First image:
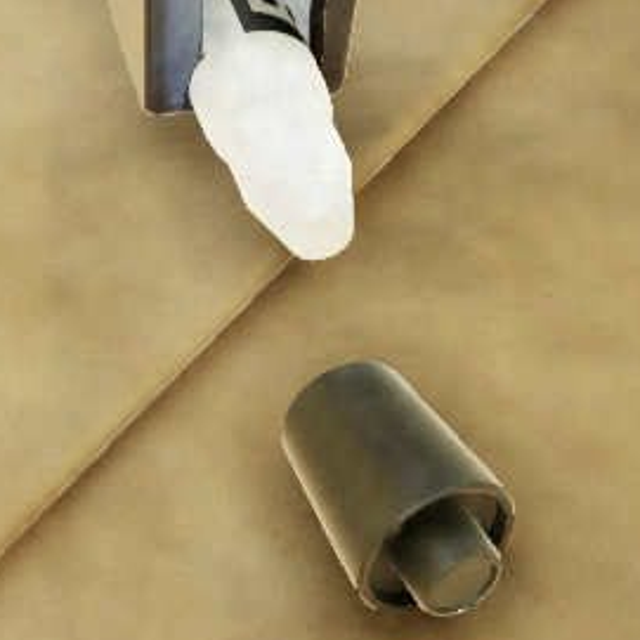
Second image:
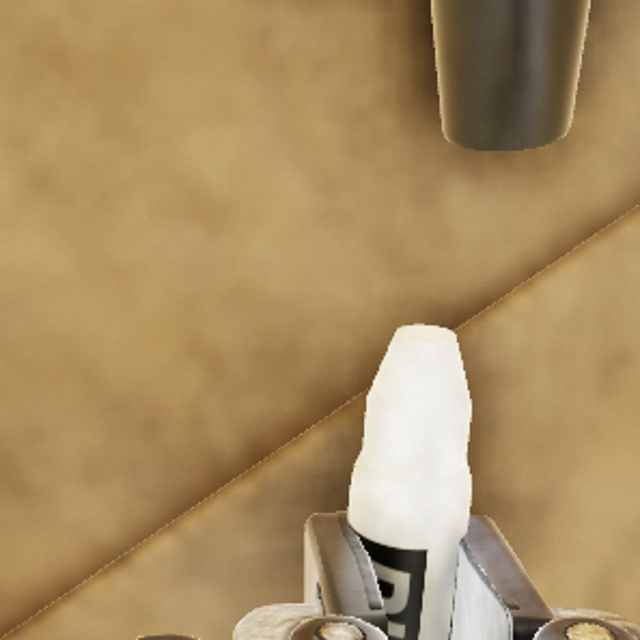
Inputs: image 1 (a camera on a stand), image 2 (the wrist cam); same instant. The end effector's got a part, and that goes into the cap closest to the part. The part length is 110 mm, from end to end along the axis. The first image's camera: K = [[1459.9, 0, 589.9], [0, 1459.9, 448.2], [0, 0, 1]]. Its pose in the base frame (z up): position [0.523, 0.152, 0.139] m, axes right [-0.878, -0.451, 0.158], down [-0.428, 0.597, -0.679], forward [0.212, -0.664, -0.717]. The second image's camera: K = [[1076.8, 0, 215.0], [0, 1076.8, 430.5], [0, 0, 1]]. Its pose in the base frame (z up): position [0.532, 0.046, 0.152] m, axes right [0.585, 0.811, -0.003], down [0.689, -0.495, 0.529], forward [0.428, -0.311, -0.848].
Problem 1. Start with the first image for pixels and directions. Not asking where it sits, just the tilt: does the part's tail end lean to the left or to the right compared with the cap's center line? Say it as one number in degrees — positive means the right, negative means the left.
11
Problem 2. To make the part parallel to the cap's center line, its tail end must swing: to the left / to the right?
Left
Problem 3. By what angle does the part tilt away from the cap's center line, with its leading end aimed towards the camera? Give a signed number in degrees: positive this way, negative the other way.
-5
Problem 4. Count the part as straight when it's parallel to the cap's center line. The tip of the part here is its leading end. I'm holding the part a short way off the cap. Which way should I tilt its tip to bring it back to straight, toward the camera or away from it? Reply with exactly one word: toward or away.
toward
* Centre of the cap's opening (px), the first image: [341, 412]
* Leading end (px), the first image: [322, 238]
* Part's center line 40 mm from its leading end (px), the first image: [228, 25]
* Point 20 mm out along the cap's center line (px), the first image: [266, 305]
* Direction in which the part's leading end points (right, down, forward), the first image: [0.41, 0.79, -0.45]
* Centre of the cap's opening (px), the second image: [505, 129]
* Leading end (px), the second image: [425, 333]
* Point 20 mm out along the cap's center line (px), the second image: [500, 276]
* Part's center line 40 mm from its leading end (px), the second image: [400, 587]
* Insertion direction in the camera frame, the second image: [-0.11, -0.84, -0.53]
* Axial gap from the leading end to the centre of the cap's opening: 26.1 mm
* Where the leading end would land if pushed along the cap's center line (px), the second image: [424, 145]
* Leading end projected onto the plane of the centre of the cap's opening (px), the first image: [424, 370]
